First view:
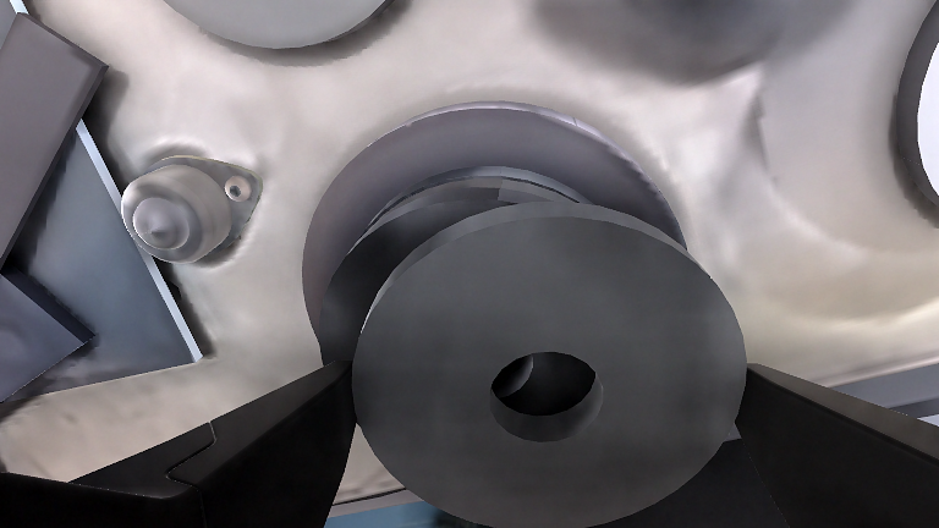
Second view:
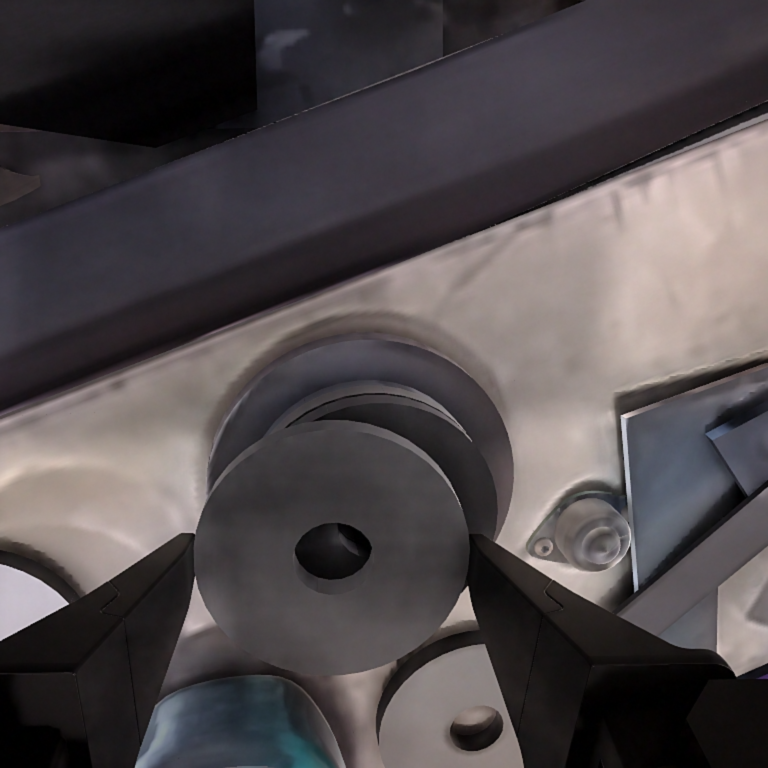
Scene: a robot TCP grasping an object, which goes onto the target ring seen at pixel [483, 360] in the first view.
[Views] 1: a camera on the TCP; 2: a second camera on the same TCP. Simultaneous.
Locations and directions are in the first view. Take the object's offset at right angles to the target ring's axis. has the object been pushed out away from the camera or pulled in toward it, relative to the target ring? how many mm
pulled in toward the camera, 2.8 mm

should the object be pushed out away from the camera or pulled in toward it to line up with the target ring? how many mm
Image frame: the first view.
pushed out away from the camera, 2.8 mm

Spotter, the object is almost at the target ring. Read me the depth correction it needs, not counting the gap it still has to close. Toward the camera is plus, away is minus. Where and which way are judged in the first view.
-2.8 mm

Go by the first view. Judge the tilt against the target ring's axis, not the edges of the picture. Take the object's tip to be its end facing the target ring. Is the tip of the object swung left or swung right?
It's swung left.

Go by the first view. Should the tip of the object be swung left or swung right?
It should be swung right.

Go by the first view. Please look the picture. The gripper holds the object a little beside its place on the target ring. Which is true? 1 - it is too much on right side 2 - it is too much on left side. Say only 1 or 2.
1

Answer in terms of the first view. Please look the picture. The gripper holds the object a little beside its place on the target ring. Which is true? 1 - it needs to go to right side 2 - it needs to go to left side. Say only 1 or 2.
2

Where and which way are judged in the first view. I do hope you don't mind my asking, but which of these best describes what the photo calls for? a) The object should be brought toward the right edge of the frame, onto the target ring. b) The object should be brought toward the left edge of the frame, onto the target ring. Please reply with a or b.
b
